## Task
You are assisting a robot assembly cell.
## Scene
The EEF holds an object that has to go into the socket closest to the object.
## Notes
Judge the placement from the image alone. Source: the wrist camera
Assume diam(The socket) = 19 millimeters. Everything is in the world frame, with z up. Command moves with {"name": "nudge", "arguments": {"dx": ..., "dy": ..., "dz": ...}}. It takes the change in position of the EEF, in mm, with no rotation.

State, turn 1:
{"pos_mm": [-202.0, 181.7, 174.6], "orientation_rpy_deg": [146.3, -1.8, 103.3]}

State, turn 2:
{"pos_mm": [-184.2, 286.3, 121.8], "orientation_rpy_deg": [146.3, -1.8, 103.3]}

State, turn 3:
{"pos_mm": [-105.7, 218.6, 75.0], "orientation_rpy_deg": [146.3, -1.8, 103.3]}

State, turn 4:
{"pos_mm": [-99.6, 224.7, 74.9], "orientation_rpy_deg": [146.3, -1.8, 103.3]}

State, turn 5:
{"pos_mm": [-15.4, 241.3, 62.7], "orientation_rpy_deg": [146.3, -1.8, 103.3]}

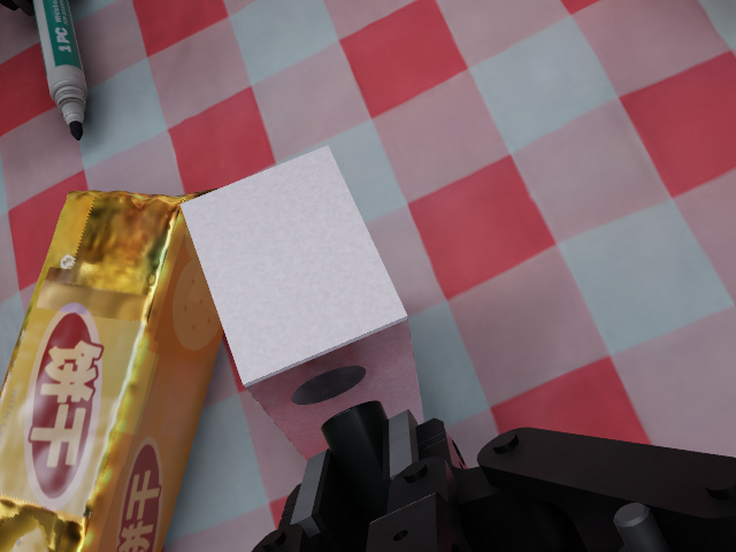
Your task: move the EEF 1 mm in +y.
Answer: {"name": "nudge", "arguments": {"dx": 0.0, "dy": 1.0, "dz": 0.0}}
